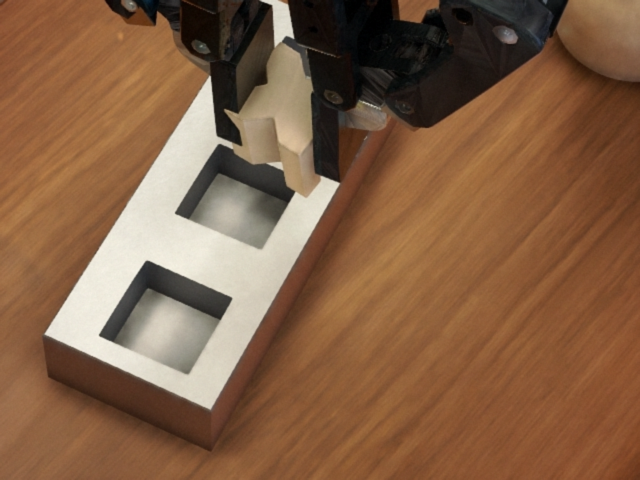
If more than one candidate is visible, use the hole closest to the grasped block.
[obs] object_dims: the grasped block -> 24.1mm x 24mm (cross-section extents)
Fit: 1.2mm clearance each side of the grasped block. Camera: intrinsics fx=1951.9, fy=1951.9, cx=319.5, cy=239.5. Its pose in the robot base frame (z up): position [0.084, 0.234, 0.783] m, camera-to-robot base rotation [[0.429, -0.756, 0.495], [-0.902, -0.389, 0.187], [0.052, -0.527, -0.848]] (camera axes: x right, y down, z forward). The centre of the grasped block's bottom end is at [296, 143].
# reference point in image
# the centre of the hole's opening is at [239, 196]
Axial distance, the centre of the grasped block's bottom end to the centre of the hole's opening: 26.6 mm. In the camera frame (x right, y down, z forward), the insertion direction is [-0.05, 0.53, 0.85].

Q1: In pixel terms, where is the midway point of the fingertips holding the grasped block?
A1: [294, 131]

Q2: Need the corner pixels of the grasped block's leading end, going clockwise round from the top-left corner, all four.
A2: [287, 87], [360, 132], [306, 200], [233, 153]

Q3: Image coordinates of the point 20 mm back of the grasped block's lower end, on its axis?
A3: [290, 106]

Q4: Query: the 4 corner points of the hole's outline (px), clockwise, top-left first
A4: [218, 142], [303, 179], [261, 251], [174, 213]

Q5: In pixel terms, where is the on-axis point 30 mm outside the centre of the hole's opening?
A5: [241, 133]

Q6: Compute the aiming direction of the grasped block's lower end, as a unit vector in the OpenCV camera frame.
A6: [0.06, 0.42, 0.91]

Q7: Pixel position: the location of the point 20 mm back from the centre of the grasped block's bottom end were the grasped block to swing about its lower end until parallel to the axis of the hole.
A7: [300, 98]

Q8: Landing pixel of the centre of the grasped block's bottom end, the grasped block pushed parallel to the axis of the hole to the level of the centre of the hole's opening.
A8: [292, 198]

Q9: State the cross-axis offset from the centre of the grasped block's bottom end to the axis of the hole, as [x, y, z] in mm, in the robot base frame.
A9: [-6.2, 13.4, 0.0]

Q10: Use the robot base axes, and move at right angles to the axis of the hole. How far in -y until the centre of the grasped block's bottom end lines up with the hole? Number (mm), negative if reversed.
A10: -13.4

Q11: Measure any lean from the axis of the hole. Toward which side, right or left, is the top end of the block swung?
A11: left

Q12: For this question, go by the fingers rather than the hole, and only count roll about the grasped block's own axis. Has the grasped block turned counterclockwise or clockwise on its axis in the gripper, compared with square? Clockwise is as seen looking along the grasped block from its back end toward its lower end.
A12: Clockwise

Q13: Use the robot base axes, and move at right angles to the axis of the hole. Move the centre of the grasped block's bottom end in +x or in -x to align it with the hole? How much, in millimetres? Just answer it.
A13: -x, 6.2 mm

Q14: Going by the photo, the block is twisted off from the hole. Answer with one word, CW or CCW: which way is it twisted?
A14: CW

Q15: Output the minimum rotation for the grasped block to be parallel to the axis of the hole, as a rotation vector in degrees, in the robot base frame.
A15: [3, 9, 0]

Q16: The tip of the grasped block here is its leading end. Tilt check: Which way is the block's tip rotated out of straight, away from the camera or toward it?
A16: The tip is rotated 7.3° away from the camera.

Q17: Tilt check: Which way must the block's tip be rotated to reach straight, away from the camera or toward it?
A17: The tip must be rotated 7.3° toward the camera.
